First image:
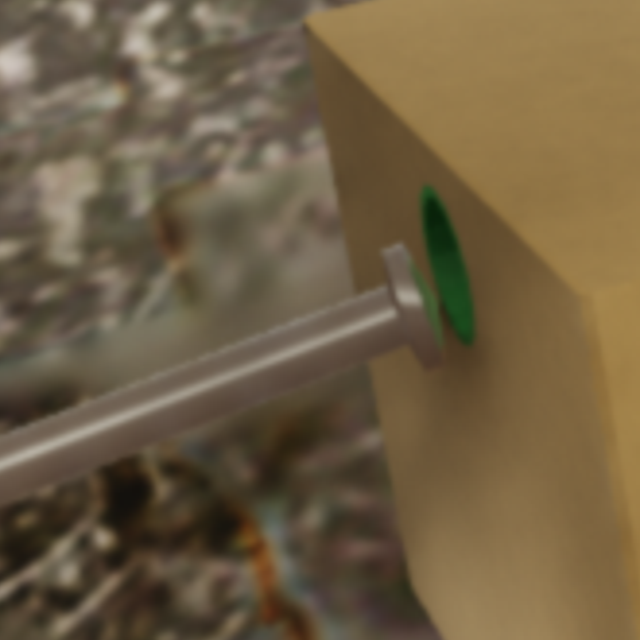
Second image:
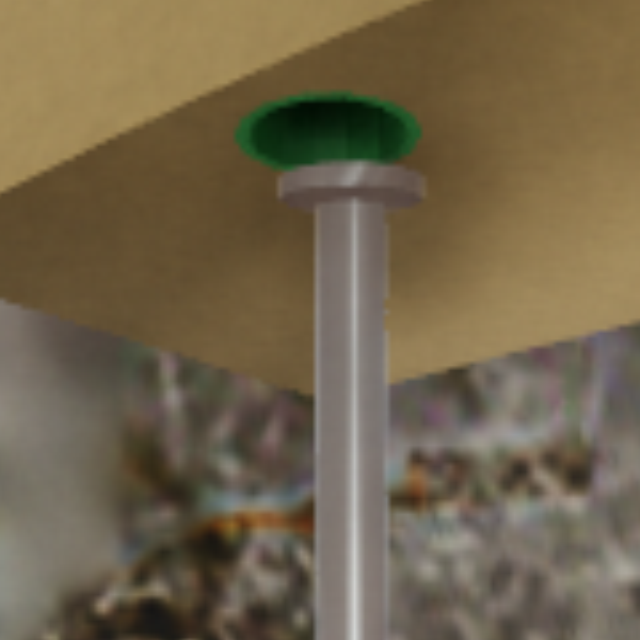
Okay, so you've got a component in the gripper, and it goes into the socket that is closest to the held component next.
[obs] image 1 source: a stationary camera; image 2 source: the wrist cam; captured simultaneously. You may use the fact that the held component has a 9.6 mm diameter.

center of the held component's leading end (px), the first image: (436, 300)
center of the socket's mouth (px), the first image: (447, 265)
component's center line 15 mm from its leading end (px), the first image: (242, 376)
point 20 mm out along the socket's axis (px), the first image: (179, 342)
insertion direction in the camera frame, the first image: [0.93, -0.22, 0.30]
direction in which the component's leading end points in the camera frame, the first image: [0.93, -0.35, 0.12]
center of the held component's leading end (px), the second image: (351, 163)
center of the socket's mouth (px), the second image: (328, 135)
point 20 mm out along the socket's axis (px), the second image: (331, 422)
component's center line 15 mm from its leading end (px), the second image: (351, 384)
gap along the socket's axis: 1 mm
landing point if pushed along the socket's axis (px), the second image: (351, 147)
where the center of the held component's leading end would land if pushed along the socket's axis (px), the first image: (452, 295)
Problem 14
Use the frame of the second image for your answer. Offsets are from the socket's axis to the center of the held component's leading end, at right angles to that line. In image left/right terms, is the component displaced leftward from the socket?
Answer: No
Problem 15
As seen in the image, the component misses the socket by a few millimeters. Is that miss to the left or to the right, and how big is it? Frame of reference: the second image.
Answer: To the right, 2 mm
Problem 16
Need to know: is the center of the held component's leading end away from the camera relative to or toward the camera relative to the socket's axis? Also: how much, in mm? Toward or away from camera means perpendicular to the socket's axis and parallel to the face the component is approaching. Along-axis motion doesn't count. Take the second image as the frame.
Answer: 2 mm away
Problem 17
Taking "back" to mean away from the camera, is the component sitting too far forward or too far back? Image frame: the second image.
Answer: too far back
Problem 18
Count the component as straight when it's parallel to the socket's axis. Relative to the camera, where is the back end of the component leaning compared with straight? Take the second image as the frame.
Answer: Away from the camera
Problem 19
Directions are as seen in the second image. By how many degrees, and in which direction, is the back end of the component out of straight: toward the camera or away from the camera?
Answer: 13°, away from the camera
